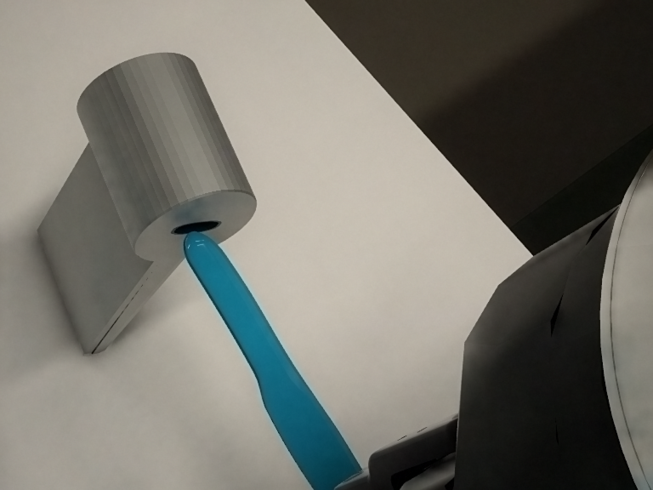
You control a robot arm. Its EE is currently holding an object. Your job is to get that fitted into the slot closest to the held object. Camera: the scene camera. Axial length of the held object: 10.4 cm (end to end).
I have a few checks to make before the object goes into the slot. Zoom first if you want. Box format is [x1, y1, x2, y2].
[100, 190, 290, 380]
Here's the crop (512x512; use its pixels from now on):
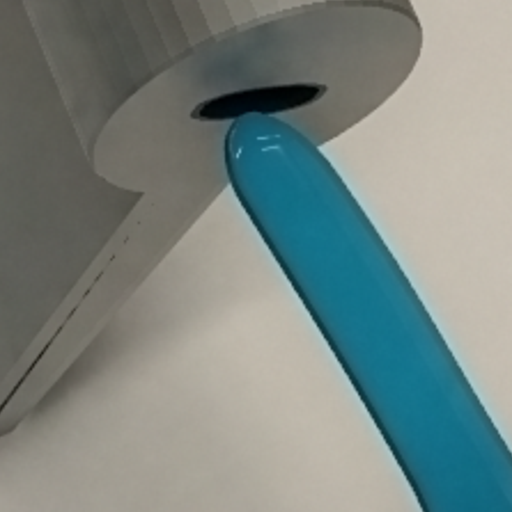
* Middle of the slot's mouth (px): x=259, y=101
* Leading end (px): x=245, y=117
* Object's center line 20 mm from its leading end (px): x=343, y=277
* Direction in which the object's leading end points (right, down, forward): [-0.52, -0.79, 0.33]
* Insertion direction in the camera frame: [-0.40, -0.85, 0.35]
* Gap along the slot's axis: 2.0 mm
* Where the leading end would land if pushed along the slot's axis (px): x=238, y=101
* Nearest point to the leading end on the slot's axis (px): x=266, y=118

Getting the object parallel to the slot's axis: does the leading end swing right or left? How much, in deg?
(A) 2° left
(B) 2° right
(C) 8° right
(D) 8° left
C

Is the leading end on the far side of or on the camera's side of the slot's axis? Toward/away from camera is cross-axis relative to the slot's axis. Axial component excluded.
Camera's side

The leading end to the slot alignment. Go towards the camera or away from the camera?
Away
